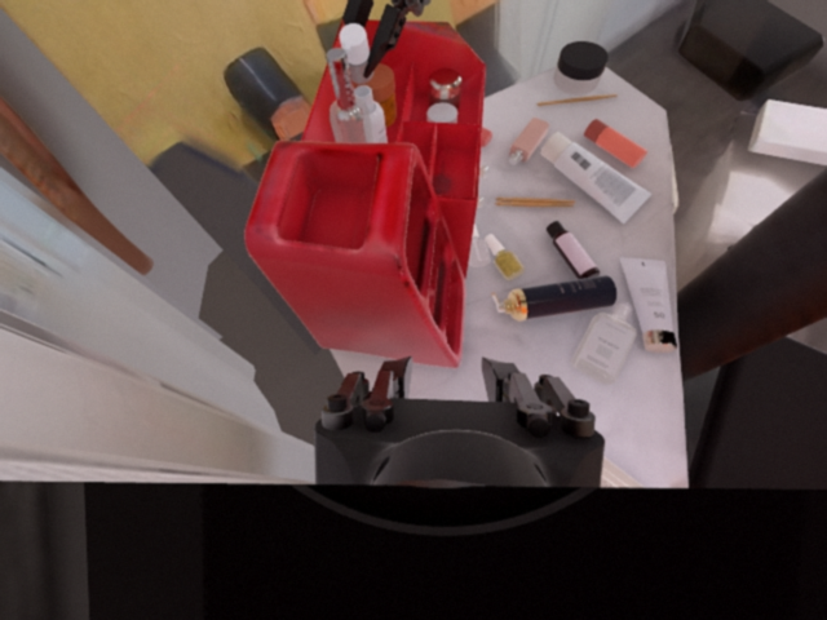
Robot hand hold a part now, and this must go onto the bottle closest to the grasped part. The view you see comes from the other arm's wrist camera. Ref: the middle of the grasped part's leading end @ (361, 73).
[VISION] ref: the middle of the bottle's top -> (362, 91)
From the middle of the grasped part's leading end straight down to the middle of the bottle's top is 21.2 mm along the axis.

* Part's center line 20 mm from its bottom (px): (357, 57)
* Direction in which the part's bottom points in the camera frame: [0.04, 0.16, 0.99]
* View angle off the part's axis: 41°
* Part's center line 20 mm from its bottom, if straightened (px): (357, 52)
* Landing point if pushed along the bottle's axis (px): (364, 93)
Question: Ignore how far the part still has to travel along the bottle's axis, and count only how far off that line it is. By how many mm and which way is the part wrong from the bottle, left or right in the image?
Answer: 2.3 mm right
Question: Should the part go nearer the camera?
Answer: No
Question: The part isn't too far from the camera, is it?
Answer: No, it isn't.
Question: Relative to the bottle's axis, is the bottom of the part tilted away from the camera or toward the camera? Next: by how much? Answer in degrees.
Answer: 16° away
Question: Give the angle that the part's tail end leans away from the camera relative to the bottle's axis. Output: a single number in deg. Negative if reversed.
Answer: -16
